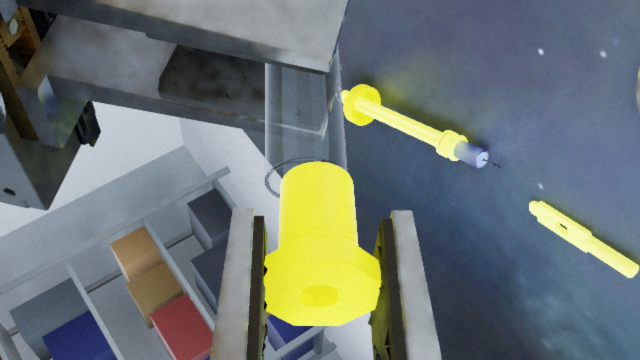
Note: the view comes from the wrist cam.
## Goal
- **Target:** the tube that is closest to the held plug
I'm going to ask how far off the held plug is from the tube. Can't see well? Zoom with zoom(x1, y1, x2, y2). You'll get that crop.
zoom(180, 120, 410, 350)
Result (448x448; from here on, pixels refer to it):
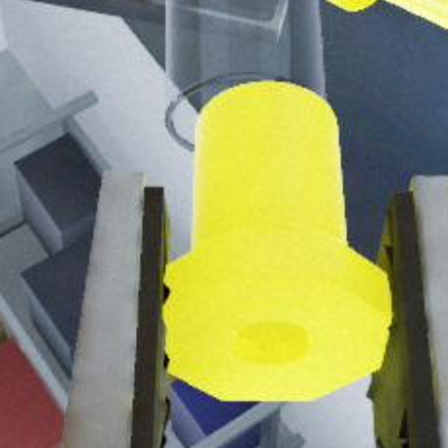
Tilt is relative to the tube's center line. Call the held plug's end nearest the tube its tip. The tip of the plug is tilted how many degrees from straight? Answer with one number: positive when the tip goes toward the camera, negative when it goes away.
-10°
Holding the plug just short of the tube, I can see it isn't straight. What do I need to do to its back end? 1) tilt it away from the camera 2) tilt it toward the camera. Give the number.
1
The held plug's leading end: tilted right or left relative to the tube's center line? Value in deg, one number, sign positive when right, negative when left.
1
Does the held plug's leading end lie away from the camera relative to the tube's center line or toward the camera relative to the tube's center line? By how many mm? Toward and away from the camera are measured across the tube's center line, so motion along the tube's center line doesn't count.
Toward, 3.1 mm
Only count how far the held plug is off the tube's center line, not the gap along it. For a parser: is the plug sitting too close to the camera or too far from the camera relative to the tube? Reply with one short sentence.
It is too close to the camera.
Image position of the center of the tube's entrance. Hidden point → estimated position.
(246, 122)
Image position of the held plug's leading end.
(266, 127)
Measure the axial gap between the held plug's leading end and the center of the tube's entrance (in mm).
2.7 mm
